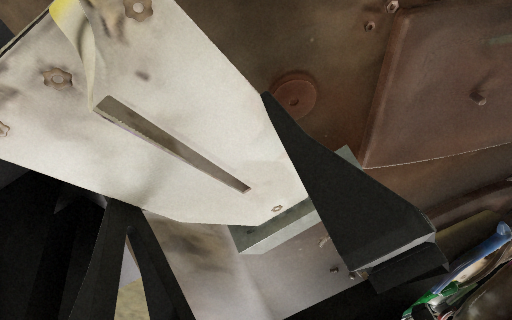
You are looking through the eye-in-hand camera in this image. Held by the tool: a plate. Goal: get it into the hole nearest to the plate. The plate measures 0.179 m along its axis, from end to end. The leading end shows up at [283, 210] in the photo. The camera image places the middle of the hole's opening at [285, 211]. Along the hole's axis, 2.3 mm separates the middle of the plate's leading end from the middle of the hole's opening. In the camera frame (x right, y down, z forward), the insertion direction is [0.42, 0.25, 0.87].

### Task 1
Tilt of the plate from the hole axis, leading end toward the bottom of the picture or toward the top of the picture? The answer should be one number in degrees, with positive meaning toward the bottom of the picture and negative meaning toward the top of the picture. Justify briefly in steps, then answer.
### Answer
Leading end at [283, 210]
50 mm back along its center line: [244, 189]
If it were straight, that would be at [250, 199]
The difference has a component of 8.1 px toward the top of the picture
At about 1.92 px/mm, that's 8.1 / 1.92 = 4.2 mm
Its tail end leans asin(4.2 / 50) = 5° that way, so its leading end points toward the bottom of the picture
Answer: 5
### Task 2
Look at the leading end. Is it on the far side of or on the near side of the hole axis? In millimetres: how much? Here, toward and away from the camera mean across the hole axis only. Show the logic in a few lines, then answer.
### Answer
Leading end at [283, 210], hole at [285, 211]
Gap along the axis ≈ 2.3 mm
Pushed straight in, it lands at [285, 211]
Its miss has a component of 0.6 px to the far side
Scale that way ≈ 1.44 px/mm
Offset = 0.6 / 1.44 = 0.4 mm
Answer: Far side, 0.4 mm
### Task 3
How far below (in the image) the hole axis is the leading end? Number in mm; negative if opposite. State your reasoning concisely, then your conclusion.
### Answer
Leading end at [283, 210], hole at [285, 211]
Gap along the axis ≈ 2.3 mm
Pushed straight in, it lands at [285, 211]
Its miss has a component of 0.7 px toward the top of the picture
Scale that way ≈ 1.54 px/mm
Offset = 0.7 / 1.54 = 0.5 mm
Answer: -0.5
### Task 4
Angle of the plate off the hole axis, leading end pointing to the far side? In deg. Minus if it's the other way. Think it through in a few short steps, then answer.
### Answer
If it were straight, the plate would be seen about 21° from end-on
It's seen about 28° from end-on
Its tail end leans 28 - 21 = 7° to the far side, so its leading end points to the near side
Answer: -7
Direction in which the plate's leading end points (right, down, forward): [0.48, 0.35, 0.80]
